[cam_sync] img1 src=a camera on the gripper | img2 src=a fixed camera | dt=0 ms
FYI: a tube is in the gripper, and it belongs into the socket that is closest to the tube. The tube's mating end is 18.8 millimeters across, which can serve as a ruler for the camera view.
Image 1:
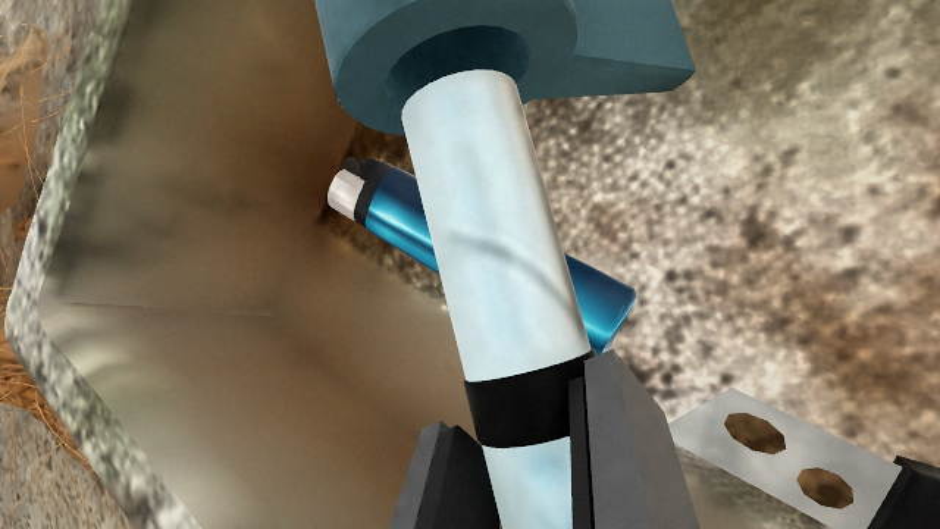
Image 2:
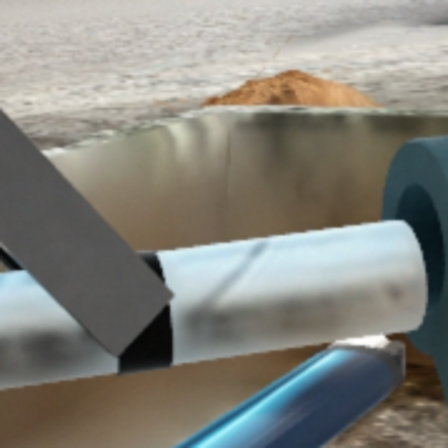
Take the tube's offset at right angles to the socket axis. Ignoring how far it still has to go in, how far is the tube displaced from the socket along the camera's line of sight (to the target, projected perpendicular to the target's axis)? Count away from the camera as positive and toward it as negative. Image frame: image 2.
+4.3 mm
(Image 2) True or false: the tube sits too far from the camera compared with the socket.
True
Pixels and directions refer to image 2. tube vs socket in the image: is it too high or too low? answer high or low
low
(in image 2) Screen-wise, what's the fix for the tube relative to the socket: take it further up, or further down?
Take it further up on the screen.
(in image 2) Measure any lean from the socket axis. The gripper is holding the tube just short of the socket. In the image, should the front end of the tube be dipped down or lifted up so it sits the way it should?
down
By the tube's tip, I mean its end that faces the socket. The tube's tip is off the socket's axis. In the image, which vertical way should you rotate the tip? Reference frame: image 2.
Down
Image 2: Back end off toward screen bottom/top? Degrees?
Toward screen bottom, 2°
